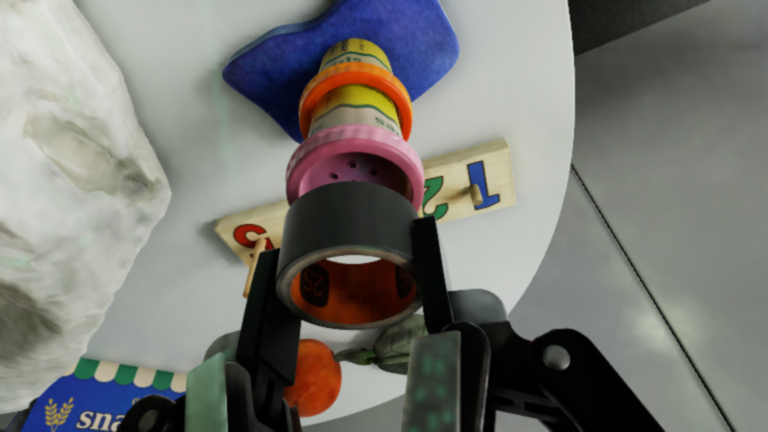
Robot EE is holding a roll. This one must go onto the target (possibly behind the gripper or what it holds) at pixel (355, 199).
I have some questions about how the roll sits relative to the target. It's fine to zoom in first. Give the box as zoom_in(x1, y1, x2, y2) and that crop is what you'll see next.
zoom_in(220, 40, 470, 290)
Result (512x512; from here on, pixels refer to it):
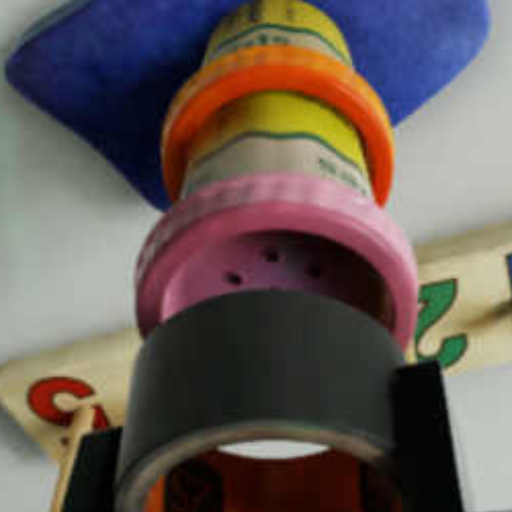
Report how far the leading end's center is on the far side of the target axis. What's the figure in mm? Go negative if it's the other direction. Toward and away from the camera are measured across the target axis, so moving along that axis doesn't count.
3.6
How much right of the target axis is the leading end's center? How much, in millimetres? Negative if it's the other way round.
-0.3
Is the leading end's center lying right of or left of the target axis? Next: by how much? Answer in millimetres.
left, 0.3 mm
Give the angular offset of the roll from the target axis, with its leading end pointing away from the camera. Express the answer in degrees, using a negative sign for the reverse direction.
-1
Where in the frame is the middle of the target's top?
(276, 326)
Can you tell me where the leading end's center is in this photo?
(273, 390)
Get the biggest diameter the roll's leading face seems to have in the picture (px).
279 px
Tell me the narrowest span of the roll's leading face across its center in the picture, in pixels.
184 px
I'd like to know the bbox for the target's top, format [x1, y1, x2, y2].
[135, 209, 414, 417]
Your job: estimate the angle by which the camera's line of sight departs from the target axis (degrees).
42°
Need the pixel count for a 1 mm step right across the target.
5.7
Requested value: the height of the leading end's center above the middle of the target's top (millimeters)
12.0 mm
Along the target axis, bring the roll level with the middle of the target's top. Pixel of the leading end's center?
(274, 341)
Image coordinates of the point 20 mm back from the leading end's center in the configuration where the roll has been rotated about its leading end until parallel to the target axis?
(271, 486)
